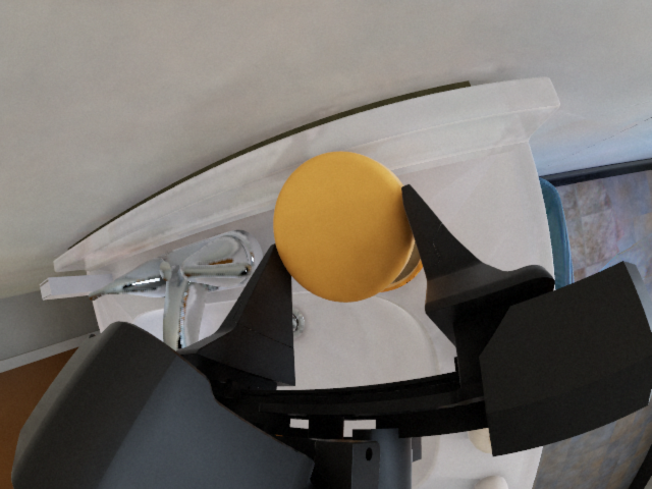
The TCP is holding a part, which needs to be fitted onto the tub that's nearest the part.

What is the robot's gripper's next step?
Tilt the part's rear end 9° right and 4° up in the image, pivoting on its leading end. Move the part 10.0 mm right and 7.9 mm down in the image. Then slide it straight on.
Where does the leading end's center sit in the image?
[343, 226]
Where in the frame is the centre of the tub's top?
[373, 239]
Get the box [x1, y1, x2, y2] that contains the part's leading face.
[284, 154, 415, 296]
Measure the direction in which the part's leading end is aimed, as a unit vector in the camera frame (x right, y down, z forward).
[0.46, -0.14, 0.88]
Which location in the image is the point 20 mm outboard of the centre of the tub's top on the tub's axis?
[367, 241]
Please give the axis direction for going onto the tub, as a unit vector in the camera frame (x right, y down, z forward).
[0.32, -0.07, 0.94]
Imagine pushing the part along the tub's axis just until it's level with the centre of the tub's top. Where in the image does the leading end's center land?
[357, 225]
